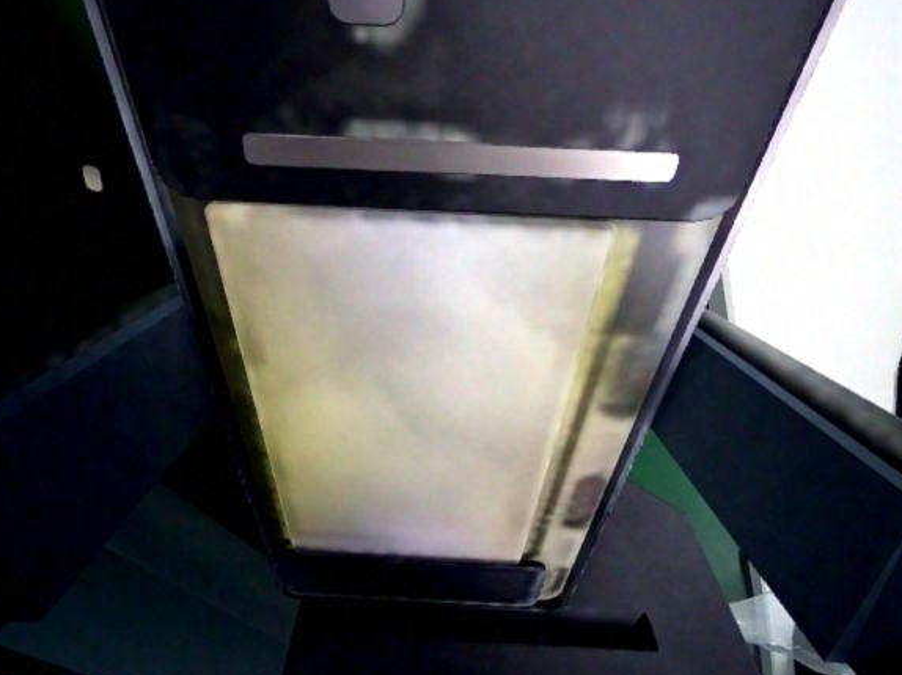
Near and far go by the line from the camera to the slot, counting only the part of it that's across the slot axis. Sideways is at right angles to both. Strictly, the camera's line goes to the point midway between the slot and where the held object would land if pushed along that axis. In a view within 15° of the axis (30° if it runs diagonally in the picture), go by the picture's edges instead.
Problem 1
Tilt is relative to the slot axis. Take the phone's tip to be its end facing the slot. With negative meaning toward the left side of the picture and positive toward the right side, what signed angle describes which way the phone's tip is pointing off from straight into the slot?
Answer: +2°
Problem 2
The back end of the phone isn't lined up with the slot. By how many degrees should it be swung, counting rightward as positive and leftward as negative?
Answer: +2°
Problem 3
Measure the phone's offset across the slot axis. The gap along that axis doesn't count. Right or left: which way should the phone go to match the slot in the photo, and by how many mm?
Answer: Right, 29 mm
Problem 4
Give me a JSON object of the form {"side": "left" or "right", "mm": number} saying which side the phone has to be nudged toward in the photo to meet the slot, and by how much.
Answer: {"side": "right", "mm": 29}
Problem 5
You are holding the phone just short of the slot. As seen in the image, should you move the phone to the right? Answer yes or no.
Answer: Yes
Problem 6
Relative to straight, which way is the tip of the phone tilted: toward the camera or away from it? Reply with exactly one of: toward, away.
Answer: toward
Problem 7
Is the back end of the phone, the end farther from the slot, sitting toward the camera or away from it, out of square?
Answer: Away from it
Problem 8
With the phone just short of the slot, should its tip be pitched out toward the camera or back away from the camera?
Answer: Back away from the camera
